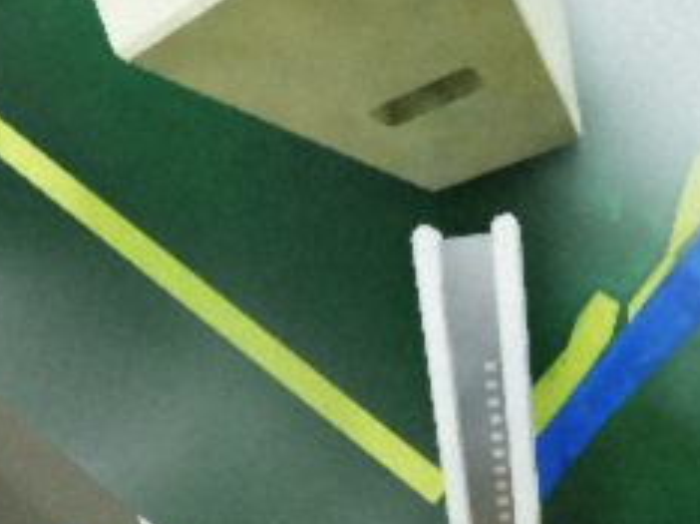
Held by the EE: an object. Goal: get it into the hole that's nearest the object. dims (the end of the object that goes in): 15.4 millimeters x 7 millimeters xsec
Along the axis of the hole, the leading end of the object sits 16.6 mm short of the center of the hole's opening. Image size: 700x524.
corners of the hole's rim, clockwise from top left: (364, 112), (470, 64), (488, 86), (390, 128)
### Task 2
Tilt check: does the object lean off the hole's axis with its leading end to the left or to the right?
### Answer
right
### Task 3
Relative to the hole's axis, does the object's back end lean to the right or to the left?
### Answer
left
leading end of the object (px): (465, 222)
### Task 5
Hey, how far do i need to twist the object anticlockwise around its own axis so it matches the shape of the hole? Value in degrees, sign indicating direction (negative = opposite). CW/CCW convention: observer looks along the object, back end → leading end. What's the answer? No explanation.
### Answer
+10
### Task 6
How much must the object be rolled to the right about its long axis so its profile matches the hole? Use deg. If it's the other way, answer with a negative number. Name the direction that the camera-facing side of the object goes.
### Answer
-10
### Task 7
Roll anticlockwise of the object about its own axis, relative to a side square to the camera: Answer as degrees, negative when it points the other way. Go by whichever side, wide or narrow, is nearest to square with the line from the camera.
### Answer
+9
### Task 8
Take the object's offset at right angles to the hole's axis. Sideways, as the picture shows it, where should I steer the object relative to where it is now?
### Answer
Further left
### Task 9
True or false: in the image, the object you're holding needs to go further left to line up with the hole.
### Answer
True
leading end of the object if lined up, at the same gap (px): (454, 227)
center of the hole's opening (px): (426, 99)
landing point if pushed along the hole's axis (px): (437, 91)
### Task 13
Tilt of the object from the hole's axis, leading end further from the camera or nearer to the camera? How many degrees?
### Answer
1° nearer
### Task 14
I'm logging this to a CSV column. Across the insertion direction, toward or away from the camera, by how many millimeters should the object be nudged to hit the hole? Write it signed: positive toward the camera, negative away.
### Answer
-1.5
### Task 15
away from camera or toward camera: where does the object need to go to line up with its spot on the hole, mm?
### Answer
away from camera, 1.5 mm
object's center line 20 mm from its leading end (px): (479, 362)
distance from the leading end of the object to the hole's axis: 2.3 mm
